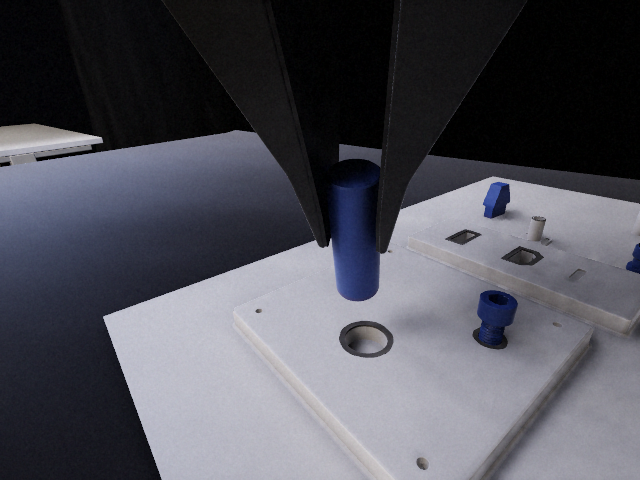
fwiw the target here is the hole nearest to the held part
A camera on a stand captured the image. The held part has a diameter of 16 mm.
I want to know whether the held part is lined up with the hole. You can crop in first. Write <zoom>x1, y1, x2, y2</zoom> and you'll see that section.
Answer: <zoom>230, 160, 540, 470</zoom>
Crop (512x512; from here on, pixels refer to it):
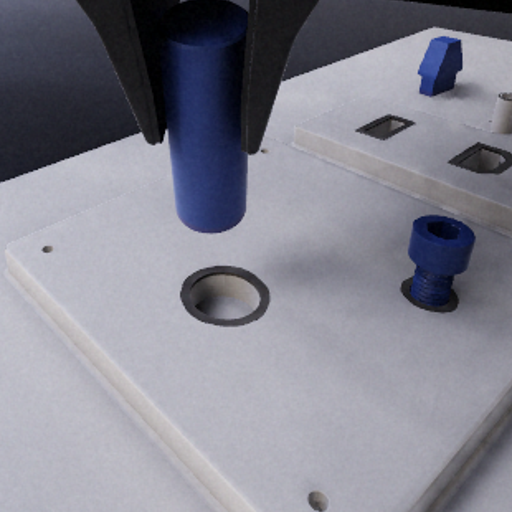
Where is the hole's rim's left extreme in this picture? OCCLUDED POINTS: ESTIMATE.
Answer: (189, 292)
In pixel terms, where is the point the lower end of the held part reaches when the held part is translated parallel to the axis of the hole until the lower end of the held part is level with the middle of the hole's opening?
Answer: (209, 293)
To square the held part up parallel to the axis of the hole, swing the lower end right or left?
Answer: Left
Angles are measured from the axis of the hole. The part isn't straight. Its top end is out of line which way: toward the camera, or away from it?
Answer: toward
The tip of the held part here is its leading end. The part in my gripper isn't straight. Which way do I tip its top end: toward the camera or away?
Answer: Away from the camera.
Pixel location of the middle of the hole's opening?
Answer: (224, 294)
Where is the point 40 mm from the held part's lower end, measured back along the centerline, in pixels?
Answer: (205, 64)
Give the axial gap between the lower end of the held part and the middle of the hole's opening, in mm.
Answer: 25.1 mm
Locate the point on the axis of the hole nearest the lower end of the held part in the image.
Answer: (227, 207)
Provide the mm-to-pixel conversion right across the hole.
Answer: 4.1
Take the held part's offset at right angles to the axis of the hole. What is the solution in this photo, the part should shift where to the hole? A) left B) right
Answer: B
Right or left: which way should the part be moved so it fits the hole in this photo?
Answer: right
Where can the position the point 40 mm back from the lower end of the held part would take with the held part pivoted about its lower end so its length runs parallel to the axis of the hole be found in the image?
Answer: (213, 34)
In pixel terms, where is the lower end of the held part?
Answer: (210, 206)
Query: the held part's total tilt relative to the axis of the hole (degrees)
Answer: 18.3°
